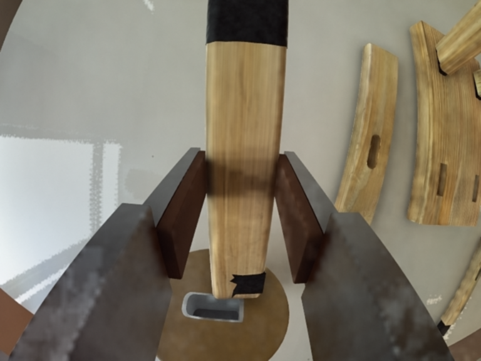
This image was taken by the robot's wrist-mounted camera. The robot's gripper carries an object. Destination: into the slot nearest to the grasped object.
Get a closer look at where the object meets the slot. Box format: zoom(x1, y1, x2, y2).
zoom(120, 111, 370, 361)
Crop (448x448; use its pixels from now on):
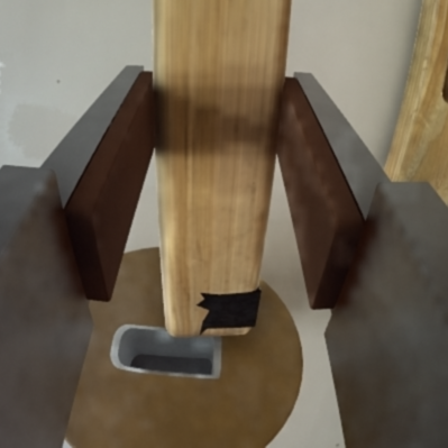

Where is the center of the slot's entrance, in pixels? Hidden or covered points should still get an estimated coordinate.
(165, 350)

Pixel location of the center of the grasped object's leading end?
(208, 324)

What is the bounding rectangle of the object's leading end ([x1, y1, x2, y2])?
[166, 310, 250, 339]

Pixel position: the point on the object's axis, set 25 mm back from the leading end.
(210, 268)

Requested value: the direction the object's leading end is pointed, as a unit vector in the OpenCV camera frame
[-0.04, 0.91, 0.41]

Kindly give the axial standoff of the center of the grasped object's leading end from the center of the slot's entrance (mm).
7.4

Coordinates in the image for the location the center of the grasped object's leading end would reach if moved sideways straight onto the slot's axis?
(164, 341)

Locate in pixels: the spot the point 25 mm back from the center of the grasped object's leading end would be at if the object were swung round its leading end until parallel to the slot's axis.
(210, 282)

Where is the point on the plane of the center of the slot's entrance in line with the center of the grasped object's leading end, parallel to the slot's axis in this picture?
(208, 334)

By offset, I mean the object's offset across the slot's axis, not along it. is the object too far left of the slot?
no

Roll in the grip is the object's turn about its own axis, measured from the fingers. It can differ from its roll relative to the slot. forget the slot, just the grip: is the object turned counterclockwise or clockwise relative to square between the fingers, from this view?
counterclockwise

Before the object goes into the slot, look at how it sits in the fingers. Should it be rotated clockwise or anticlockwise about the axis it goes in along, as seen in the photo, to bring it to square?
It should be rotated clockwise.

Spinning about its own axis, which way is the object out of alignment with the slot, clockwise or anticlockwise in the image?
It's out anticlockwise.

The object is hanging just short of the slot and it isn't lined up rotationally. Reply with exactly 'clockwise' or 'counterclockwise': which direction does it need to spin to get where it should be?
clockwise

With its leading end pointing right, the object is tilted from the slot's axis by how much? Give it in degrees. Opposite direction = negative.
-1

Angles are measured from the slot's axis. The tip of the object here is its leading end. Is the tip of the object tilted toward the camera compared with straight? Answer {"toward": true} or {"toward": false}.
{"toward": true}

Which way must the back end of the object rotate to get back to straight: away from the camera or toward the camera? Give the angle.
Toward the camera, 11°

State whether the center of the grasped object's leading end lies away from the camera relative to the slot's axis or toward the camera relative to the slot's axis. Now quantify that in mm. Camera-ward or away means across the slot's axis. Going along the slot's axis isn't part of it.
5.0 mm away

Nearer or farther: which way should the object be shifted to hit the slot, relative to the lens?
Nearer

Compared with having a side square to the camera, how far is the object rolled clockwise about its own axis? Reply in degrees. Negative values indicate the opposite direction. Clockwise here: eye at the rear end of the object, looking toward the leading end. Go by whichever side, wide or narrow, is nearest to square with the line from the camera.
-6

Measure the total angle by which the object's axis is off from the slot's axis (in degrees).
11

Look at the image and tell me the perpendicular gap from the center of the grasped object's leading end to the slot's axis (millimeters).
14.5
